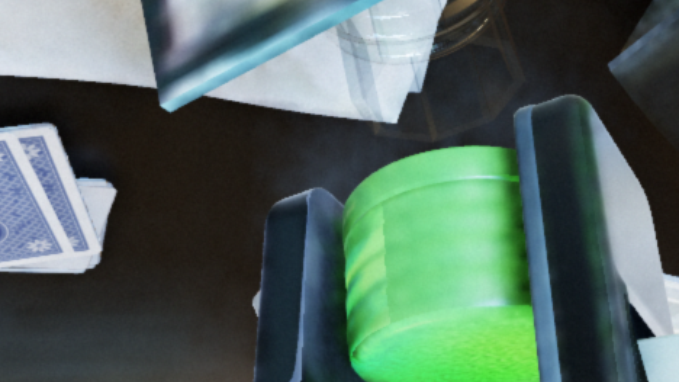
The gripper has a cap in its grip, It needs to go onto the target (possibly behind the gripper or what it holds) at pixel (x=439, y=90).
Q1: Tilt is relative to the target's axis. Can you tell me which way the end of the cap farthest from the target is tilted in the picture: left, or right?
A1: Left
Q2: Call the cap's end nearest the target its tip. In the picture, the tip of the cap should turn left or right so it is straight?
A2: left
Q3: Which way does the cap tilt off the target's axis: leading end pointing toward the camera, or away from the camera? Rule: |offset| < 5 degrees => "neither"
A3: neither
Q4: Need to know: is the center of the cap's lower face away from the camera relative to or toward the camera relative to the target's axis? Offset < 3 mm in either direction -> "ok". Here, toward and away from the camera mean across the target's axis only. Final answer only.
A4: ok
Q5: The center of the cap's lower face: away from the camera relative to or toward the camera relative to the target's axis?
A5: Away
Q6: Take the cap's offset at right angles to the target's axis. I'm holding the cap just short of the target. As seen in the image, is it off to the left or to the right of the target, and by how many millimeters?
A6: To the left, 1.0 mm
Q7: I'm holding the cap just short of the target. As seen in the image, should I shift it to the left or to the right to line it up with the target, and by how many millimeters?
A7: To the right, 1.0 mm
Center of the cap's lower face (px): [461, 209]
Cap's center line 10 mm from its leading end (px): [469, 293]
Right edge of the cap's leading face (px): [580, 193]
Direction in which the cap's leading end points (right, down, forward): [-0.05, -0.84, 0.54]
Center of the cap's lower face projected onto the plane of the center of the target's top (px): [432, 100]
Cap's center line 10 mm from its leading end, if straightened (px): [482, 291]
